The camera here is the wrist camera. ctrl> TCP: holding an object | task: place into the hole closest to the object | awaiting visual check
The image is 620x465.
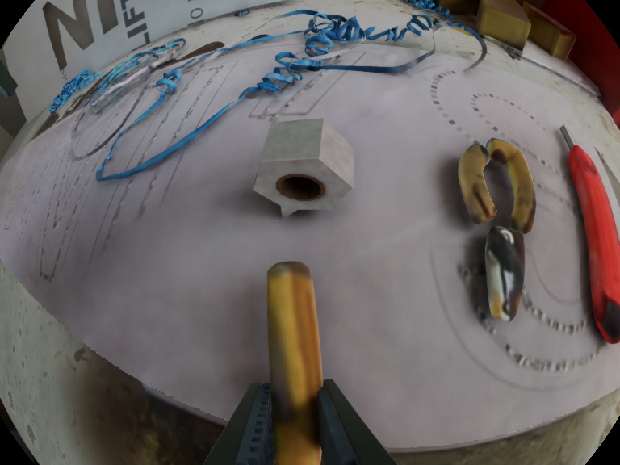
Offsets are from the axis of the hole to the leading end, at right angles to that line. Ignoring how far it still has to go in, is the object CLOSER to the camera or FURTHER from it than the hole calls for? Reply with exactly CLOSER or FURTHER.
CLOSER
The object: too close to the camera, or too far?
Too close
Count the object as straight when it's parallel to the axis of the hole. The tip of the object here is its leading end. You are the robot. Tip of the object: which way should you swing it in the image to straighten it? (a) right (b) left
a
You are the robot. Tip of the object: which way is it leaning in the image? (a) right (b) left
b
